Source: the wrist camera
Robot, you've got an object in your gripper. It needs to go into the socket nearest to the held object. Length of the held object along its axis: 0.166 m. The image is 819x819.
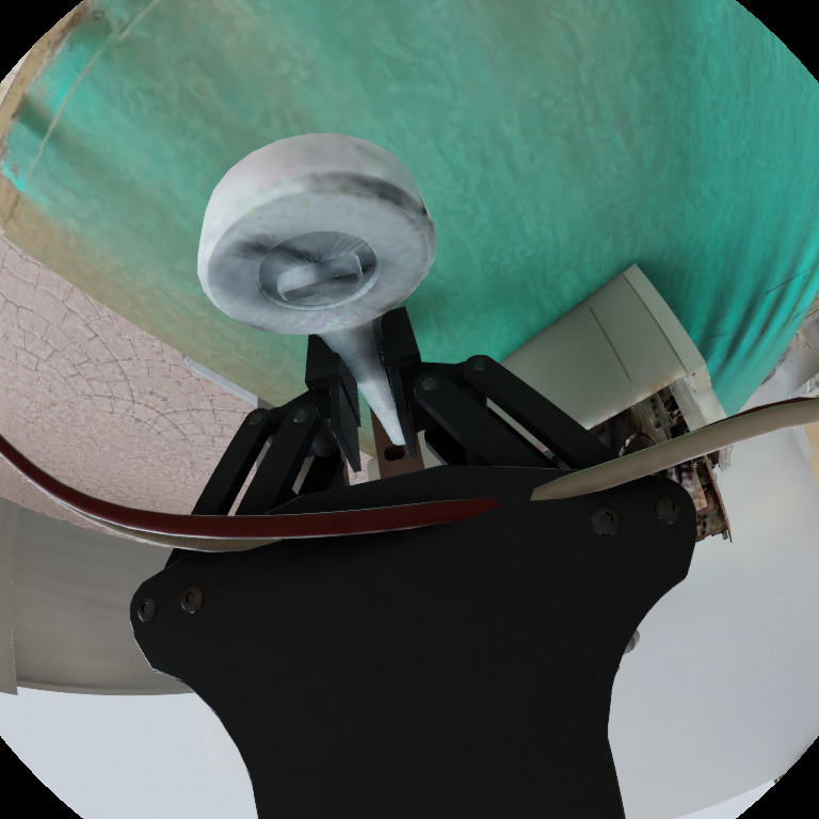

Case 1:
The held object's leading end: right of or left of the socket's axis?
Right
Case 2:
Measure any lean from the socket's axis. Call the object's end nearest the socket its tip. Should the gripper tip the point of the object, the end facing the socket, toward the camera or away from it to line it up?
Toward the camera
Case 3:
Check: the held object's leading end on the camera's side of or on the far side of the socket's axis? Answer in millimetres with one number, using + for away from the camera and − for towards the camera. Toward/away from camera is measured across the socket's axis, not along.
+0.3
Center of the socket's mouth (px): [394, 452]
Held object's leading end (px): [402, 438]
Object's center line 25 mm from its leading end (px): [397, 428]
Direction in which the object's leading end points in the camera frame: [0.07, 0.27, 0.96]
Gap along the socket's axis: 13.1 mm
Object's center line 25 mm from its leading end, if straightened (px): [395, 416]
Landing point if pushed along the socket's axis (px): [405, 448]
